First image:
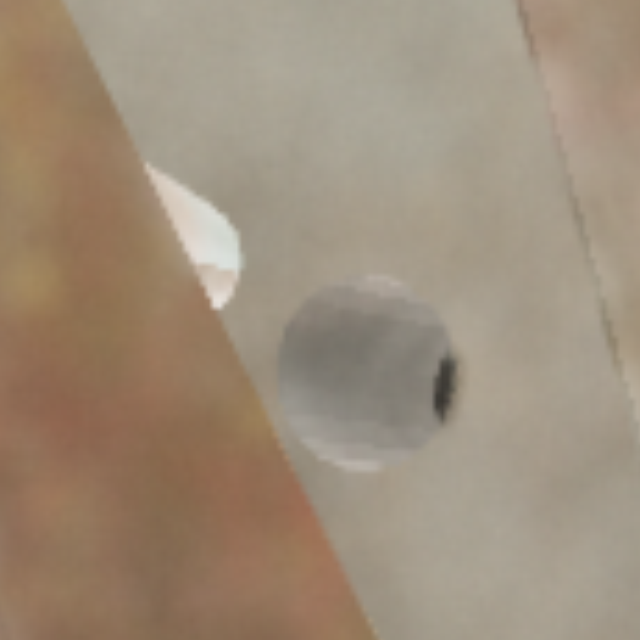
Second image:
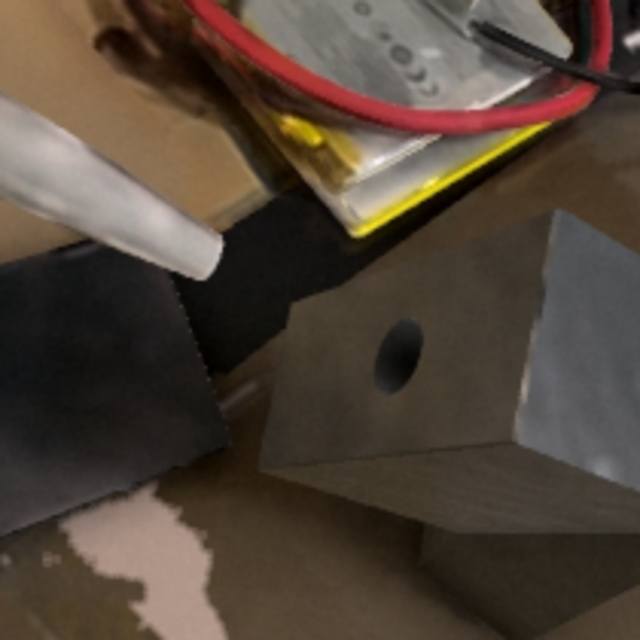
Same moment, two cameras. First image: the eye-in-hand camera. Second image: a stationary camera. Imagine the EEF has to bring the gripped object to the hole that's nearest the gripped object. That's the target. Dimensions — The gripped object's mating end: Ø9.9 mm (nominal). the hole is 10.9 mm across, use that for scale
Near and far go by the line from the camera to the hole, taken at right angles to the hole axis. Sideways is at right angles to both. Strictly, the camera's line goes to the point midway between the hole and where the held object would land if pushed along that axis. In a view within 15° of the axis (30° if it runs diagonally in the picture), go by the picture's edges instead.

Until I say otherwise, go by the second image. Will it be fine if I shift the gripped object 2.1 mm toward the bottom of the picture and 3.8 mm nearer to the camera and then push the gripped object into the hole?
Not yet. Tilt the gripped object's tail end 4.4° toward the bottom of the picture, pivoting on its leading end. Then make that move, and slide it straight in.

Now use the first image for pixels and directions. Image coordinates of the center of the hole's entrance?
[364, 372]

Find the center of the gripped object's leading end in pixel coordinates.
[183, 261]

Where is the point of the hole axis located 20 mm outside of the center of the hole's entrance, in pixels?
[207, 347]

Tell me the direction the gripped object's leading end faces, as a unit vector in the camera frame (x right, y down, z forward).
[0.48, 0.15, 0.86]

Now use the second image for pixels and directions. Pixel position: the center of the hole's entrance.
[397, 356]

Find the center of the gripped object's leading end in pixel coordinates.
[210, 258]

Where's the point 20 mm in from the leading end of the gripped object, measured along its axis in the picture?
[51, 174]

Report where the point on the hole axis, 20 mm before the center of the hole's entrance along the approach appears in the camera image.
[269, 302]

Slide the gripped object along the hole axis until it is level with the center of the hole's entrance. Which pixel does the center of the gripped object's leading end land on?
[390, 336]

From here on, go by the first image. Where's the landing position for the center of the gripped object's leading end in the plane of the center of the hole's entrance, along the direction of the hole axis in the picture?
[404, 307]

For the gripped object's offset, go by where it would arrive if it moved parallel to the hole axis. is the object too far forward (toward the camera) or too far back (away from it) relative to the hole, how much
too far forward, 1.7 mm

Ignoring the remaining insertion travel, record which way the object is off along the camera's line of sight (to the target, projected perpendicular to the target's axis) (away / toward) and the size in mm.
Toward, 1.7 mm
